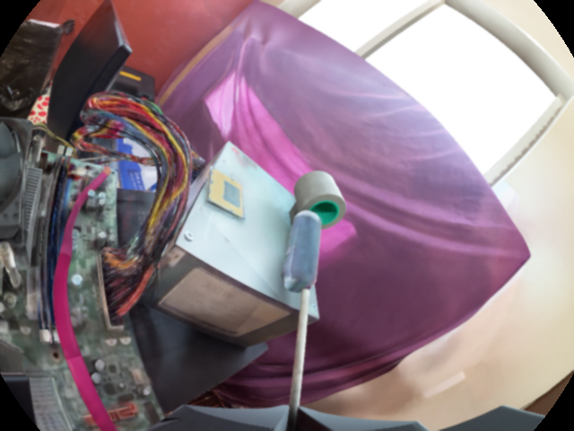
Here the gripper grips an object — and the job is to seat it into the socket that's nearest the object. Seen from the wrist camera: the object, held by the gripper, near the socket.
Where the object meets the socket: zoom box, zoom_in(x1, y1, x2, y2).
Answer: zoom_in(240, 170, 360, 290)
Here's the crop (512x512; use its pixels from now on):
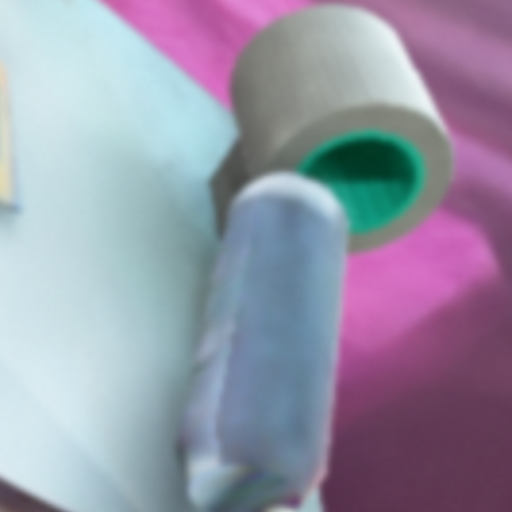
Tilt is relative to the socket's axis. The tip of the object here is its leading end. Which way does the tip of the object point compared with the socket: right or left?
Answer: Right
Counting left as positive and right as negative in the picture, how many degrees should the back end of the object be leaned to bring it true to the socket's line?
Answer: -14°
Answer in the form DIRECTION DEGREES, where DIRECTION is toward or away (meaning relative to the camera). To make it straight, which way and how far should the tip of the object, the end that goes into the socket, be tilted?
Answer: toward 7
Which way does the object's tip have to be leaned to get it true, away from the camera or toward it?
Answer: Toward
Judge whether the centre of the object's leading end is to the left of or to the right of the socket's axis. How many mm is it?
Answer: 13 mm left
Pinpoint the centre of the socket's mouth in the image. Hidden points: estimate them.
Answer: (358, 185)
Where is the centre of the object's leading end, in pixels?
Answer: (290, 207)
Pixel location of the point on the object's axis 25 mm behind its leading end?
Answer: (278, 304)
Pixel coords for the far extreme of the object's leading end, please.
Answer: (302, 243)
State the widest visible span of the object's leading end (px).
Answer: 99
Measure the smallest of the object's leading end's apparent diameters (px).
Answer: 74
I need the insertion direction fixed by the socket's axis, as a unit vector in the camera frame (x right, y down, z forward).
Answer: [-0.13, -0.67, 0.74]
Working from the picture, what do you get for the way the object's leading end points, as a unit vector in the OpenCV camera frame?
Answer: [0.14, -0.64, 0.76]
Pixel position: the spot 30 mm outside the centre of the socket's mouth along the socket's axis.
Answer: (402, 303)
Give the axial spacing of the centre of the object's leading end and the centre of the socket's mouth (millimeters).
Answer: 2
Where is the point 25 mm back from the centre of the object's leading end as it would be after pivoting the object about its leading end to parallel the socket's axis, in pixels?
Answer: (319, 307)
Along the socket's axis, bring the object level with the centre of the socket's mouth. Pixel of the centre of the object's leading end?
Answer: (288, 200)
